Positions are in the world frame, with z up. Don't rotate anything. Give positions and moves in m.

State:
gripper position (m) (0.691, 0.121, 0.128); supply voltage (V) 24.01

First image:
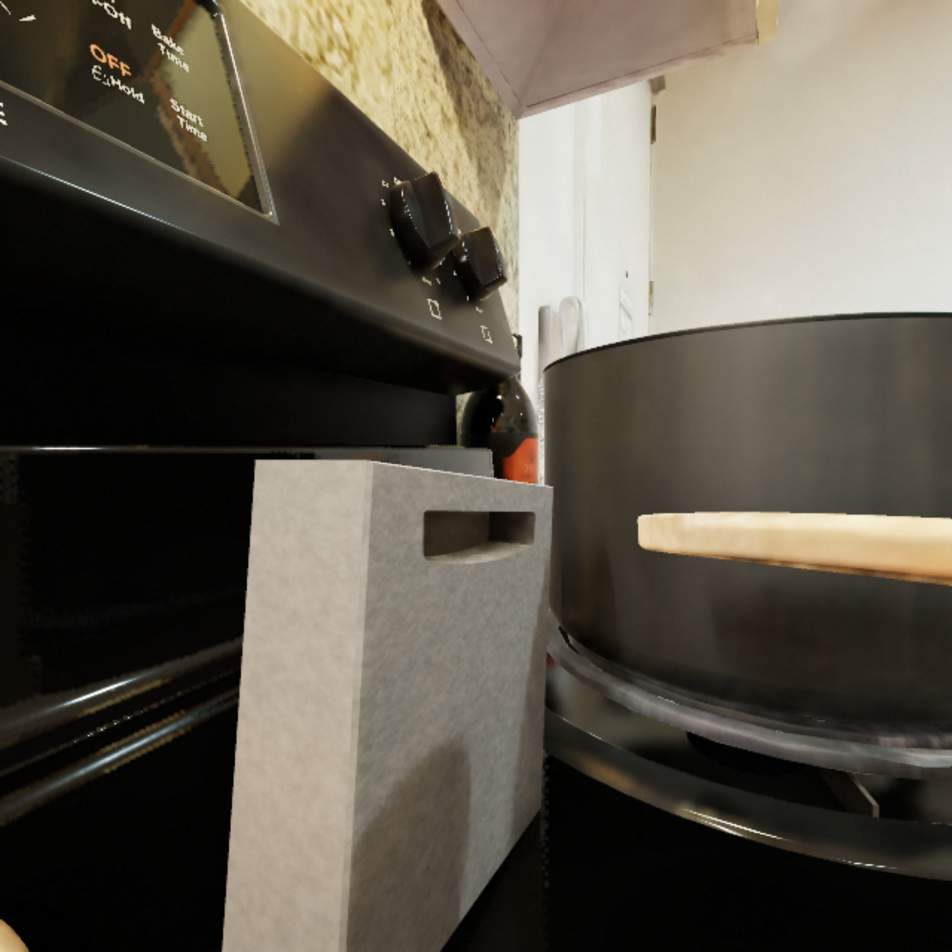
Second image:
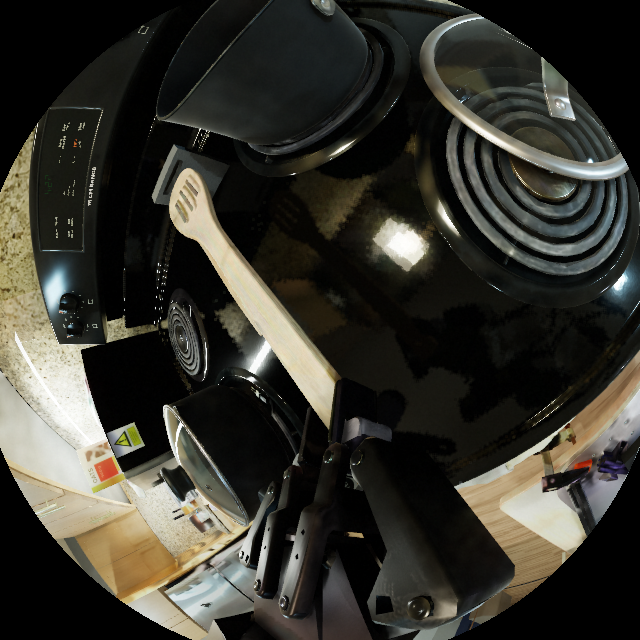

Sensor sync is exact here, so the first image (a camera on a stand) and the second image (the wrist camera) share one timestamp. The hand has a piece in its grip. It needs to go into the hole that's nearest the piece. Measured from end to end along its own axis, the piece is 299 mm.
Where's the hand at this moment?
(0.691, 0.121, 0.128)
